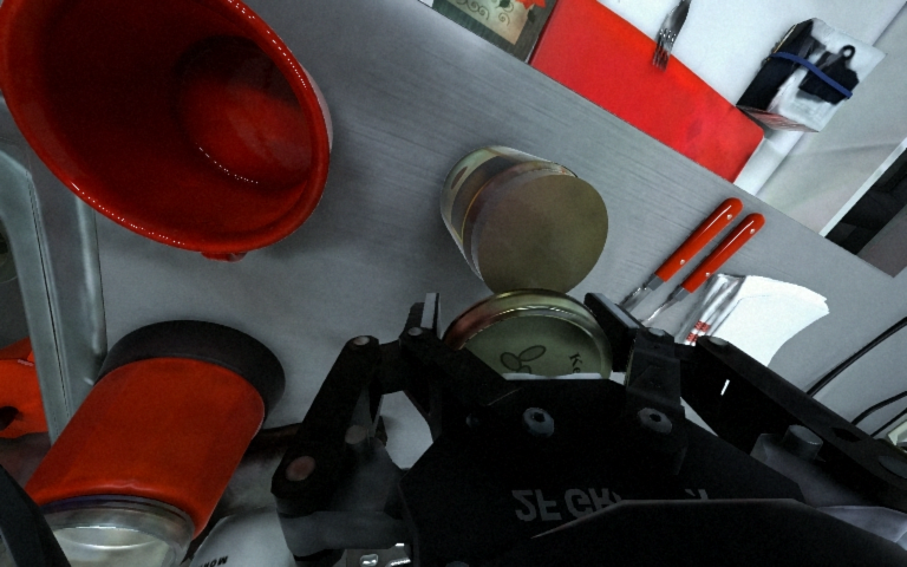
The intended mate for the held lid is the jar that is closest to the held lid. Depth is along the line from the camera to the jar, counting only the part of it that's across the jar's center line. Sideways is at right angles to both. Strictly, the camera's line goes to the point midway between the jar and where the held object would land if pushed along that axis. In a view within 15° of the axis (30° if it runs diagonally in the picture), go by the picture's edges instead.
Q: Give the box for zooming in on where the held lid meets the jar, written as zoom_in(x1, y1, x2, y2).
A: zoom_in(370, 80, 740, 450)
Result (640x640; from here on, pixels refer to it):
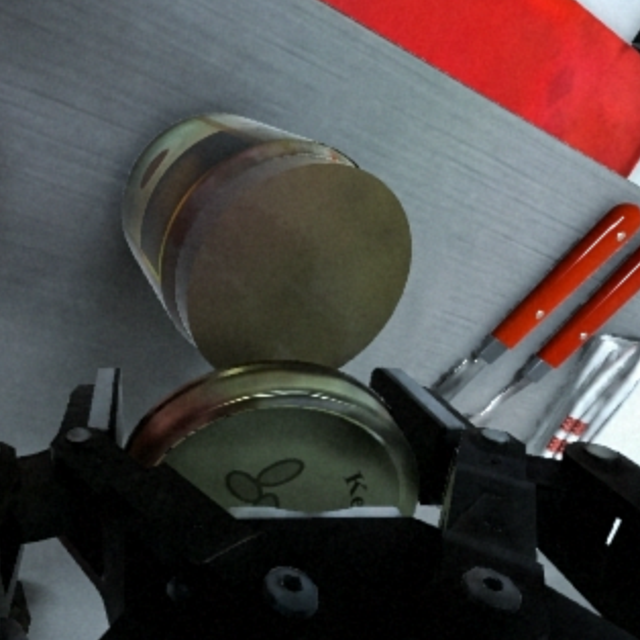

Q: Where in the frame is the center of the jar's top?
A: (301, 287)

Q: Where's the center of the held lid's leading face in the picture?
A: (259, 483)

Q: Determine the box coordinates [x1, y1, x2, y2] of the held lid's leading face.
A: [116, 358, 405, 580]

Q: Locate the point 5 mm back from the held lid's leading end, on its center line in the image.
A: (263, 497)

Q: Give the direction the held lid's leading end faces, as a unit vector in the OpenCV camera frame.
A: [-0.02, -0.48, 0.87]

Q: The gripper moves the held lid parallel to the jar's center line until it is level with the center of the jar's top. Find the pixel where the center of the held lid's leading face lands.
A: (219, 413)

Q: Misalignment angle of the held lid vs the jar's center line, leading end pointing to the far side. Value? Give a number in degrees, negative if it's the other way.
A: +8

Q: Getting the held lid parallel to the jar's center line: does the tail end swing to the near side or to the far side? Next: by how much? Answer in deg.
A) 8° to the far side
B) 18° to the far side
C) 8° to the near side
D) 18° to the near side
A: A

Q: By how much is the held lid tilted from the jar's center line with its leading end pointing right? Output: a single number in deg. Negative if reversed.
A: +8

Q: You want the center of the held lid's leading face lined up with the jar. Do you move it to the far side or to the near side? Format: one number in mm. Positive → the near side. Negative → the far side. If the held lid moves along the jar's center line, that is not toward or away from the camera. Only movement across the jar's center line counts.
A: +18.8

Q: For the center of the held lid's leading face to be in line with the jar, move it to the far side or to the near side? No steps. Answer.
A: near side

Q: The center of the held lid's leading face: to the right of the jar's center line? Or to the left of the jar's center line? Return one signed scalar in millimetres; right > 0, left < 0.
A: -41.4
